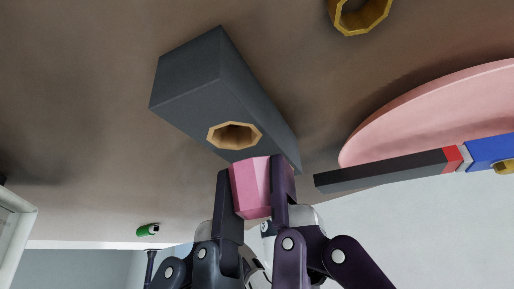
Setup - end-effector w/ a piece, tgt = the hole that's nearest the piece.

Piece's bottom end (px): (253, 162)
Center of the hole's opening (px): (234, 137)
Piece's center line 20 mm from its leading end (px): (259, 198)
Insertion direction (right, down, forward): [-0.06, -0.87, 0.48]
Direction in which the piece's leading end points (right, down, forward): [-0.18, -0.95, 0.28]
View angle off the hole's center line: 59 degrees
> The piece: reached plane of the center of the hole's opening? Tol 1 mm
No
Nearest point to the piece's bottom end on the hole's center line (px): (235, 173)
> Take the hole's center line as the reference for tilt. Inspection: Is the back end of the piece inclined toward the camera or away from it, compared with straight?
The back end is inclined 12° away from the camera.
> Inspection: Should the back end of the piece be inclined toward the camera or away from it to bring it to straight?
The back end should be inclined 12° toward the camera.
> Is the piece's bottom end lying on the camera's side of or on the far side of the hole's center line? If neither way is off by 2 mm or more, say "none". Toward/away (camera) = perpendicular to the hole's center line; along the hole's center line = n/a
Camera's side
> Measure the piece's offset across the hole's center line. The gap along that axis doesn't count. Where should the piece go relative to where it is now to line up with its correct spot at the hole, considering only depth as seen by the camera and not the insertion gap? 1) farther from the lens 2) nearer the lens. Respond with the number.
1
